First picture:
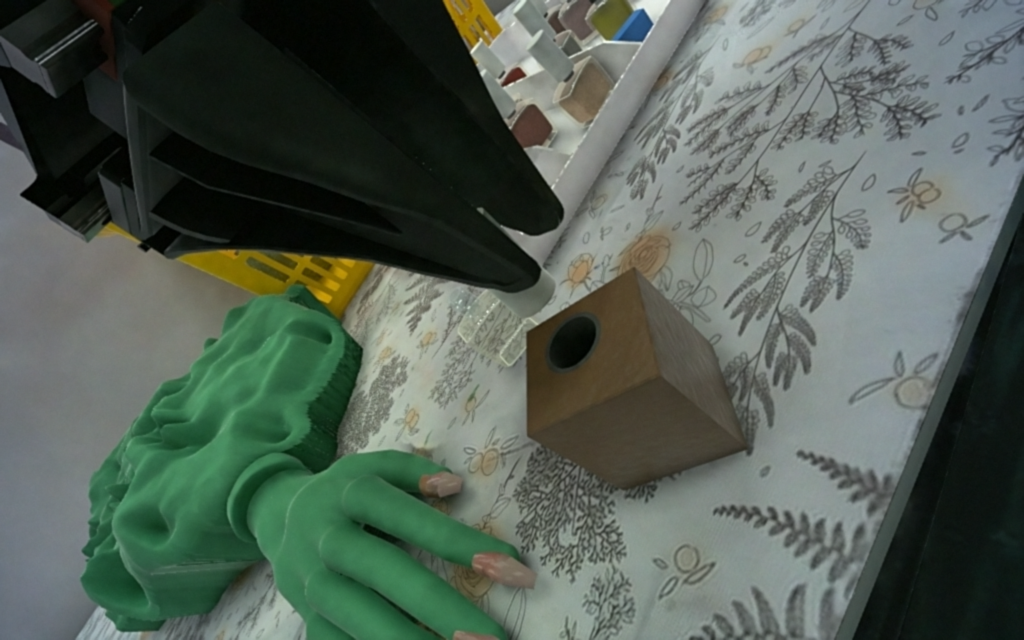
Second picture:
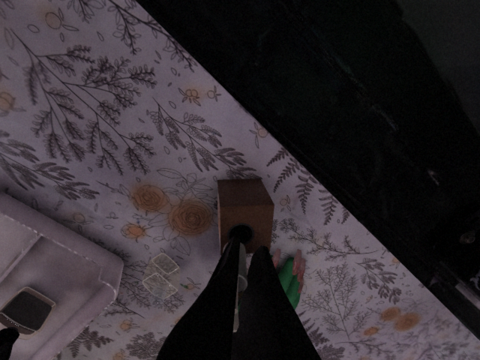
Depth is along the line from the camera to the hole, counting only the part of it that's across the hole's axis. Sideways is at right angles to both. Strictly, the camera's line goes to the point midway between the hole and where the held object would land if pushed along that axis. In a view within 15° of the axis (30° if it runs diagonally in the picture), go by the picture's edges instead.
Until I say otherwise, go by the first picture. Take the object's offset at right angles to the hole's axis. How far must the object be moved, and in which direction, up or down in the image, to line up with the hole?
4 mm down
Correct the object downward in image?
Yes
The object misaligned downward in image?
No
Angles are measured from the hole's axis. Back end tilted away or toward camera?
away
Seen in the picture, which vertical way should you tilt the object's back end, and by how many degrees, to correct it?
Down, 4°
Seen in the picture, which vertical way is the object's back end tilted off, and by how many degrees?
Up, 4°
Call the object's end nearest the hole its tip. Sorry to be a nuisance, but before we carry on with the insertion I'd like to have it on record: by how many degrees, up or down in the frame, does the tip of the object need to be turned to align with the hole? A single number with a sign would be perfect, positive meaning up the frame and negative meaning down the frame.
+4°
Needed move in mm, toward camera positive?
6 mm
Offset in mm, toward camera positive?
-6 mm
